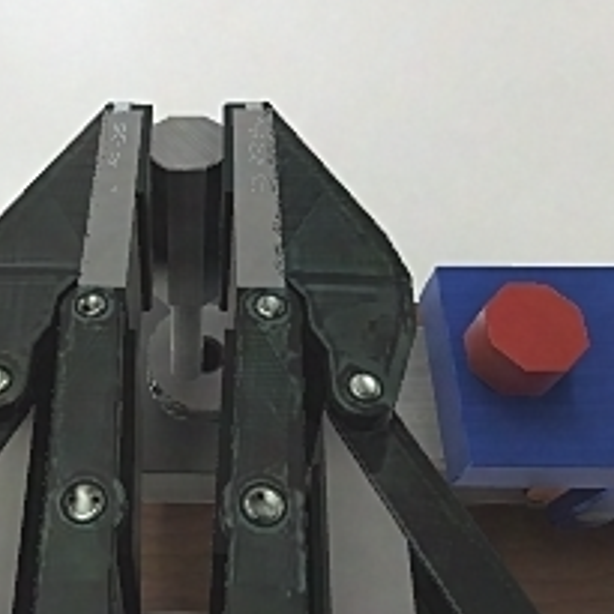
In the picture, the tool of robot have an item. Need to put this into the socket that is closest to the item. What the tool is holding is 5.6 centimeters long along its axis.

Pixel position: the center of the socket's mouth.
[204, 354]
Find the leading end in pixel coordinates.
[186, 372]
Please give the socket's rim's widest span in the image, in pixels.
35
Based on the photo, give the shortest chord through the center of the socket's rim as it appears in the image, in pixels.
32
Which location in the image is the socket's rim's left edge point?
[186, 353]
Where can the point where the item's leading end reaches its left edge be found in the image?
[171, 371]
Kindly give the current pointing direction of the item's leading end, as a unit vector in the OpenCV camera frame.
[0.03, 0.73, 0.68]
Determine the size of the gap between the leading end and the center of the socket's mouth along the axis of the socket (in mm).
3.5
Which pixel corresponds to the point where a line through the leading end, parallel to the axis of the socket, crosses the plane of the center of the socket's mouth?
[186, 378]
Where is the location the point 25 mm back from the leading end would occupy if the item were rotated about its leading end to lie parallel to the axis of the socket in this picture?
[188, 317]
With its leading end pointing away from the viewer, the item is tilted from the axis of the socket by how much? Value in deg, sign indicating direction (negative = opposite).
-17
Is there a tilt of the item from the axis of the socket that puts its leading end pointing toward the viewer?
yes
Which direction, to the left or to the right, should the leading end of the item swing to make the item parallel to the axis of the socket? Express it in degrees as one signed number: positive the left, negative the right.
2
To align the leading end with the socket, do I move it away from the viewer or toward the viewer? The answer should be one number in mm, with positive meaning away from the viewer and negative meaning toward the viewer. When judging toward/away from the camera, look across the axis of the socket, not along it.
5.5
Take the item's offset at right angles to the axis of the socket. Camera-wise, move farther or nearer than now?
Farther
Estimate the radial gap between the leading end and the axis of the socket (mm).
6.5
